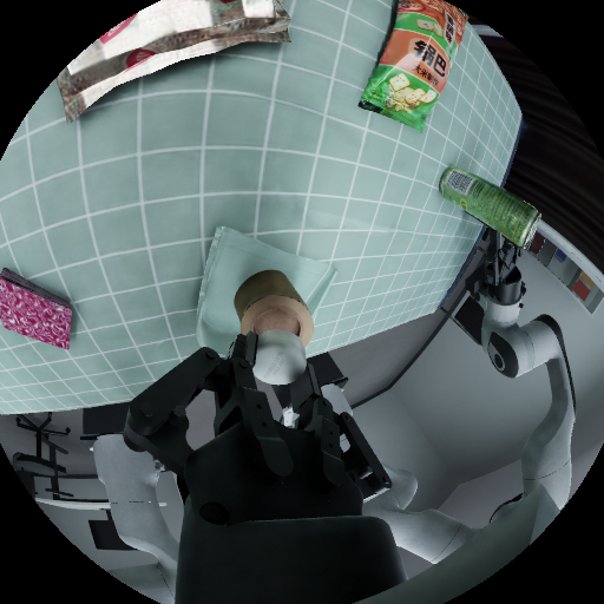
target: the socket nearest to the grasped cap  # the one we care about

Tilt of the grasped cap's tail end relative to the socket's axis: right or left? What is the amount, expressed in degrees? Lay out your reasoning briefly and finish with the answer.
Leading end at [277, 351]
10 mm back along its center line: [277, 360]
If it were straight, that would be at [278, 359]
The difference has a component of 1.1 px left
At about 1.41 px/mm, that's 1.1 / 1.41 = 0.8 mm
Its tail end leans asin(0.8 / 10) = 5° that way, so its leading end points right
Final answer: Left, 5°
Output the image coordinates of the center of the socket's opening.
[277, 330]
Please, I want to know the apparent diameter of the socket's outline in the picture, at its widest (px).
47 px
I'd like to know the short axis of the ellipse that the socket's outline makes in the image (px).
41 px
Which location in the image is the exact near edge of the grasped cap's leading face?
[276, 329]
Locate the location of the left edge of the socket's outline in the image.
[253, 330]
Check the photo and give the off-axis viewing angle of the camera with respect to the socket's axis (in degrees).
28°
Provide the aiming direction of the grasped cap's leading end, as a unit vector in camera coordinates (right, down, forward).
[-0.03, -0.46, 0.89]
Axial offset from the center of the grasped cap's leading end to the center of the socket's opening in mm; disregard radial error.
40.3 mm
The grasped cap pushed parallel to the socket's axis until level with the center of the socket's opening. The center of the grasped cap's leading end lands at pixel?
[276, 327]
